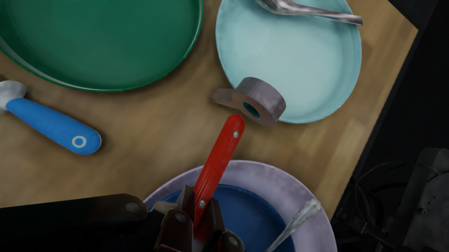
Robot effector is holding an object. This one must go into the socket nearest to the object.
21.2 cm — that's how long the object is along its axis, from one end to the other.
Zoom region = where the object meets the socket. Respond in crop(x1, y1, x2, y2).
crop(170, 90, 290, 210)
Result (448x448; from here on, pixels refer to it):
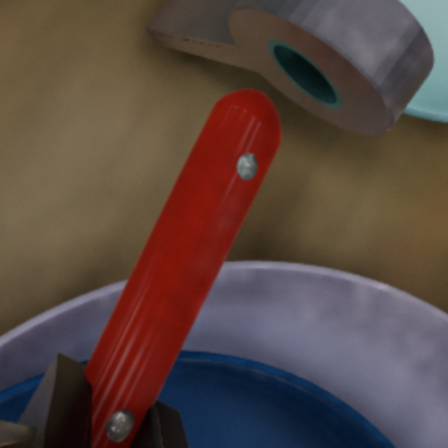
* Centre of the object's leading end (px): (263, 93)
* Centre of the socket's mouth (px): (305, 75)
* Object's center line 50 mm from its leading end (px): (149, 318)
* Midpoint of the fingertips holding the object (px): (89, 429)
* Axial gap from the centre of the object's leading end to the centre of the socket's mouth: 7.9 mm
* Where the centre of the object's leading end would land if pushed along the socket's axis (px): (285, 64)
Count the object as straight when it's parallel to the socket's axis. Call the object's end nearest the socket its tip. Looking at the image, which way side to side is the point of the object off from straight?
Left
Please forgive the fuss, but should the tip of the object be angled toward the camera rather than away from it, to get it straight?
Yes
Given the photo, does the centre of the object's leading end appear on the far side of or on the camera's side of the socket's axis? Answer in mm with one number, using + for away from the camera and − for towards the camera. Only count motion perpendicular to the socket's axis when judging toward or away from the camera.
+1.9
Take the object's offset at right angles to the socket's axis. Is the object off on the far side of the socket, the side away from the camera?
Yes
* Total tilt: 11.9 degrees
